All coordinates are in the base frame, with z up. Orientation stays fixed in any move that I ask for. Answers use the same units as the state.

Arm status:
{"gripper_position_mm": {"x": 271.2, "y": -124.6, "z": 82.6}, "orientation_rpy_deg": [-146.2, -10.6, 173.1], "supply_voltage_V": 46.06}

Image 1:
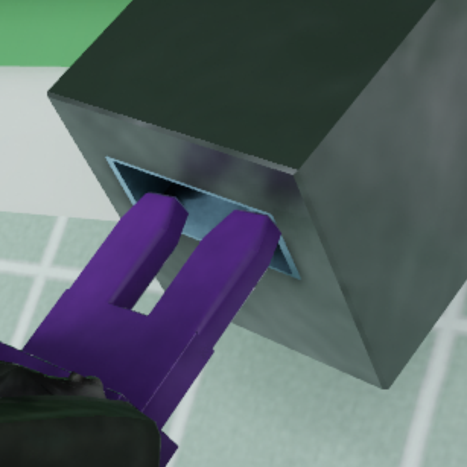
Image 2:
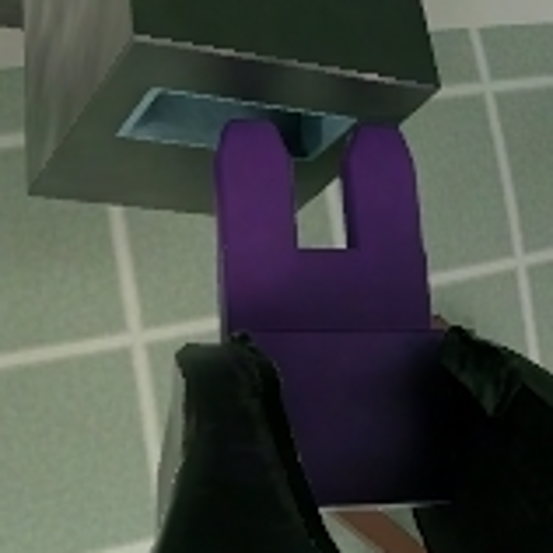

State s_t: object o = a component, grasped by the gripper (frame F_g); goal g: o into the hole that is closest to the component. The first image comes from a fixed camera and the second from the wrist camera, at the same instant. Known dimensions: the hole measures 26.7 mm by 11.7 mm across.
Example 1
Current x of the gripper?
271.2 mm
